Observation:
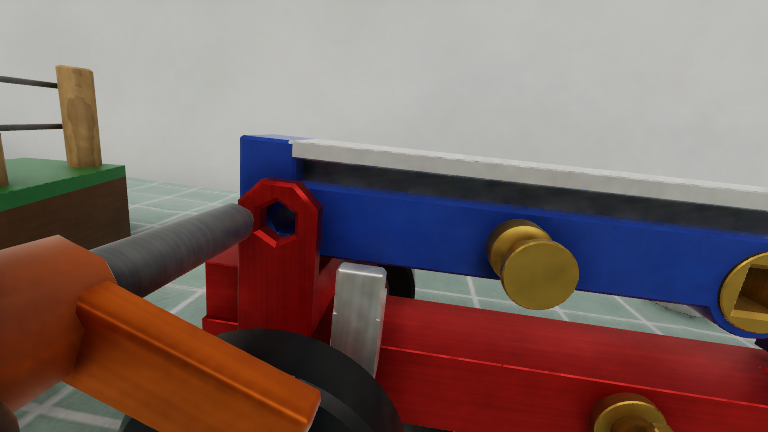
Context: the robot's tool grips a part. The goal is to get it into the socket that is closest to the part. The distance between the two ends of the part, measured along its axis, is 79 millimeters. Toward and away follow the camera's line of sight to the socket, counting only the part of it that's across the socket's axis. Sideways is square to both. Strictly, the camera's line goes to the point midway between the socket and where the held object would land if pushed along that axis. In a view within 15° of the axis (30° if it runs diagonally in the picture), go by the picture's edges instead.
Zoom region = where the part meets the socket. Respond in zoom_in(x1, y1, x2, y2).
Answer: zoom_in(170, 100, 370, 300)
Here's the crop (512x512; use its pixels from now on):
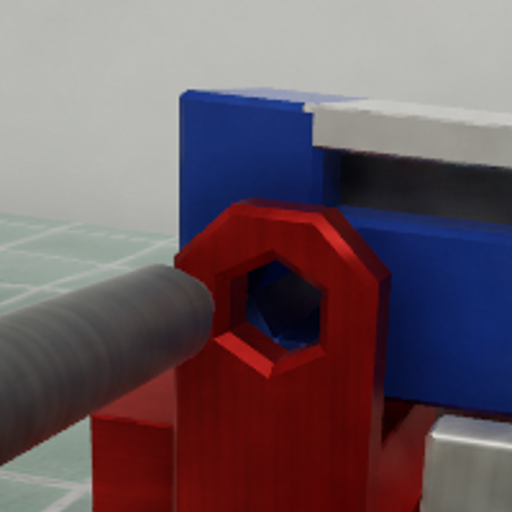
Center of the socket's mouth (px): [270, 314]
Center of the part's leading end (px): [188, 302]
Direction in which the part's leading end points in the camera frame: [0.11, -0.22, 0.97]
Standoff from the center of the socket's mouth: 0.0062 m
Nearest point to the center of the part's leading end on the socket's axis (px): [240, 334]
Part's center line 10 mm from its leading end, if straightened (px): [120, 336]
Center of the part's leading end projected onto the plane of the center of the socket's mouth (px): [222, 286]
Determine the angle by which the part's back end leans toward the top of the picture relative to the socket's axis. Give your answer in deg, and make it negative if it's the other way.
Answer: 1
